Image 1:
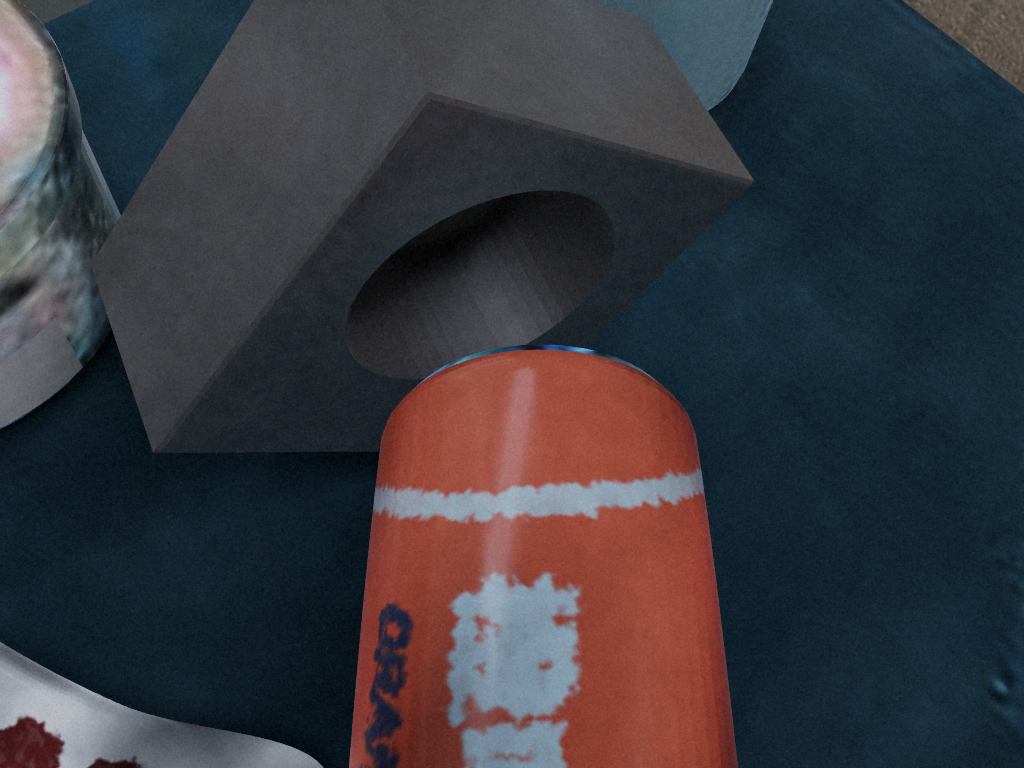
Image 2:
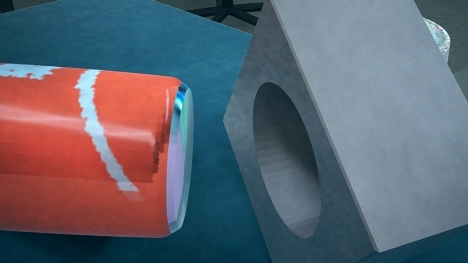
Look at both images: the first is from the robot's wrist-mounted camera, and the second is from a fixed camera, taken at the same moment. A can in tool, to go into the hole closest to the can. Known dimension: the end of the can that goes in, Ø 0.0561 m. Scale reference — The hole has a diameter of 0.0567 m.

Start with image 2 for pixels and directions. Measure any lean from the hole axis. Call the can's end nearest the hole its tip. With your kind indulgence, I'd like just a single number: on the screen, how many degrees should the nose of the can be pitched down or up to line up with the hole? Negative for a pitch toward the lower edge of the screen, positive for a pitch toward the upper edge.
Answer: +18°

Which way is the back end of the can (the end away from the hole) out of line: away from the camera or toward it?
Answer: Away from the camera

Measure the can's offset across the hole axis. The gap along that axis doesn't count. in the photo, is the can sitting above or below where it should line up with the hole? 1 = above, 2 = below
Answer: 1
